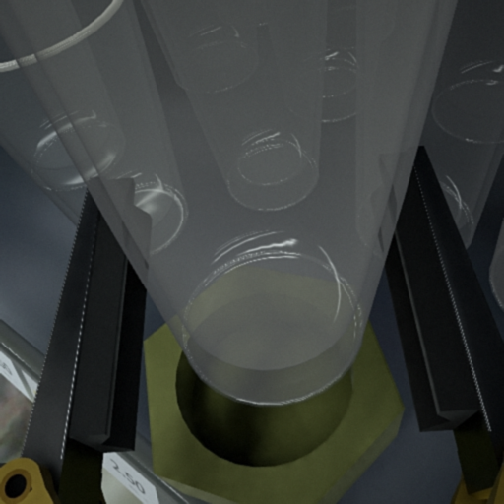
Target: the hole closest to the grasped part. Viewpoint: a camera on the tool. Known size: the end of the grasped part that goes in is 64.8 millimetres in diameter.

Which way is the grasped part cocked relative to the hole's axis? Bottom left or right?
left
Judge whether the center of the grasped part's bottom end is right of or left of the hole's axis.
right
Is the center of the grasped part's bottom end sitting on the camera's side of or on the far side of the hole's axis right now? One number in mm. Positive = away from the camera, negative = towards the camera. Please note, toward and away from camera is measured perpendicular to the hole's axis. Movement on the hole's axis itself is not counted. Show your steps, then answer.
Bottom at [271, 321], hole at [262, 371]
Gap along the axis ≈ 20.5 mm
Pushed straight in, it lands at [278, 346]
Its miss has a component of 17.9 px away from the camera
Scale that way ≈ 2.5 px/mm
Offset = 17.9 / 2.5 = 7.2 mm
Final answer: 7.2
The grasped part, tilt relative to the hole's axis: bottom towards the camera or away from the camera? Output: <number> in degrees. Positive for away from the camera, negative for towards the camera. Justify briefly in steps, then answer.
If it were straight, the grasped part would be seen about 28° from end-on
It's seen about 32° from end-on
Its back end leans 32 - 28 = 4° away from the camera, so its bottom points towards the camera
Final answer: -4
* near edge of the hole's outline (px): [290, 462]
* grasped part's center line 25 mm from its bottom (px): [266, 277]
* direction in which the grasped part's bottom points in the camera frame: [0.10, 0.65, 0.76]
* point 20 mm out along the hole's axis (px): [254, 348]
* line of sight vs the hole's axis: 23 deg
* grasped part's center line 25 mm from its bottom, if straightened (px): [261, 283]
